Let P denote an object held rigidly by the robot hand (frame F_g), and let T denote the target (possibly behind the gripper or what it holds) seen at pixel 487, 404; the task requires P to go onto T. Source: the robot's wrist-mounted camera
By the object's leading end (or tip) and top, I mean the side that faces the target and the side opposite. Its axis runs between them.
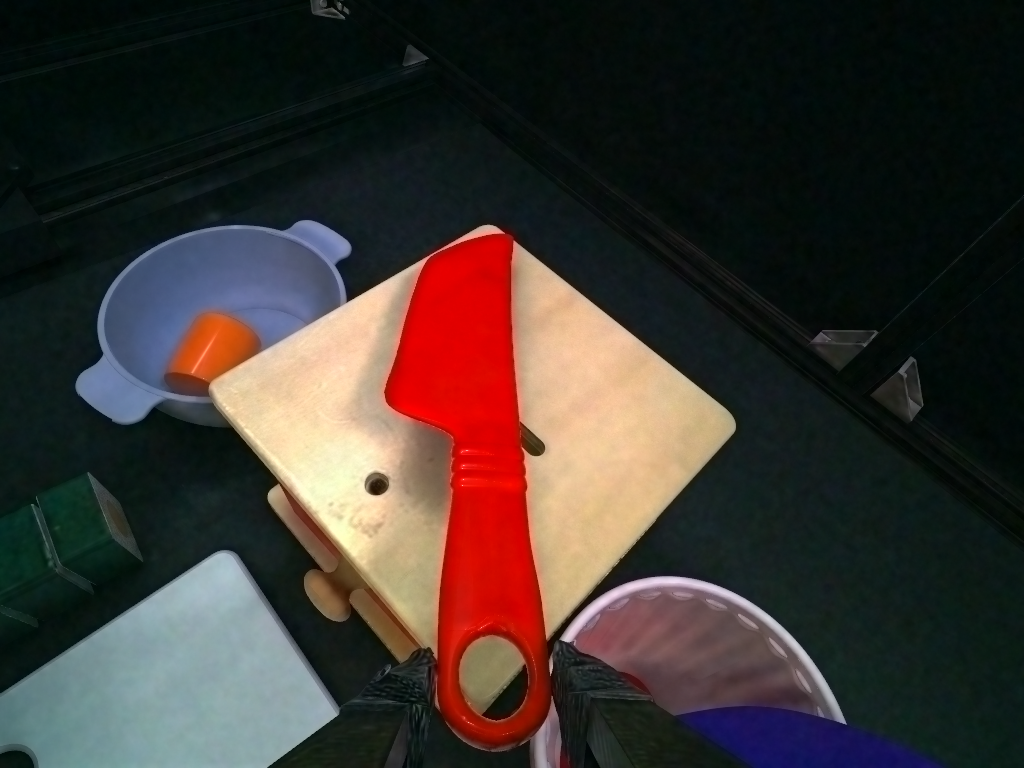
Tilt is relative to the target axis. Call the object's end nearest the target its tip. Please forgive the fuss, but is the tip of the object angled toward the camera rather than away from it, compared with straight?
Yes
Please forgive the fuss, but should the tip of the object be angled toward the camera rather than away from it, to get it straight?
No
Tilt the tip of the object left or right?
Left
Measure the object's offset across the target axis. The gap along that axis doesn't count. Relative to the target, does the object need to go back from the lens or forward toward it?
Back from the lens, 19 mm.
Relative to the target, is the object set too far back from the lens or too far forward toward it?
Too far forward toward the lens, 19 mm.
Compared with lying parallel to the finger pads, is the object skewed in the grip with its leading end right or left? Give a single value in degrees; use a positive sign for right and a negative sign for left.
-3
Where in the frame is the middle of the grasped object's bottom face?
(489, 401)
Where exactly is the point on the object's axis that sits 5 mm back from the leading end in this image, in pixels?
(491, 391)
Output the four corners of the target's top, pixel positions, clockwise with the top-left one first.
(199, 384), (489, 218), (744, 421), (482, 716)
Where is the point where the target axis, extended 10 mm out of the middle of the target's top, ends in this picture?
(489, 390)
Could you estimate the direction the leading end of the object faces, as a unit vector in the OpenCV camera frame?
[-0.13, 0.71, 0.70]
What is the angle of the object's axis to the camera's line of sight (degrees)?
44°
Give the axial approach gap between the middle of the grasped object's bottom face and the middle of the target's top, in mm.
32 mm
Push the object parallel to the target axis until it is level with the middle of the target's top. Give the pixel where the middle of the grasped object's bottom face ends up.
(480, 446)
